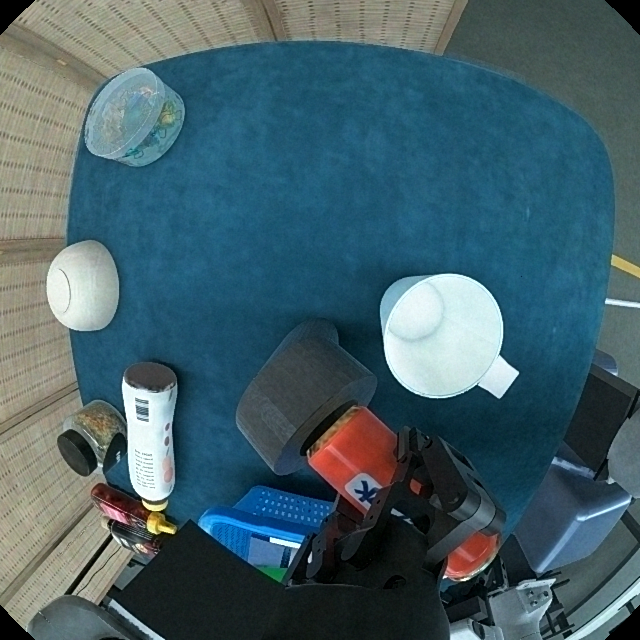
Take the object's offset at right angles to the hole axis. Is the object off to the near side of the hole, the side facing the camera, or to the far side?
near

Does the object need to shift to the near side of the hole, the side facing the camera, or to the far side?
far

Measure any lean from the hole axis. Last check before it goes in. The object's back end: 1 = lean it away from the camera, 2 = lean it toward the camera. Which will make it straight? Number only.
2

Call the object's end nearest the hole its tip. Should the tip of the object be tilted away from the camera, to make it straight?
Yes

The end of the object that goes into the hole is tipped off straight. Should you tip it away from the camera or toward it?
away
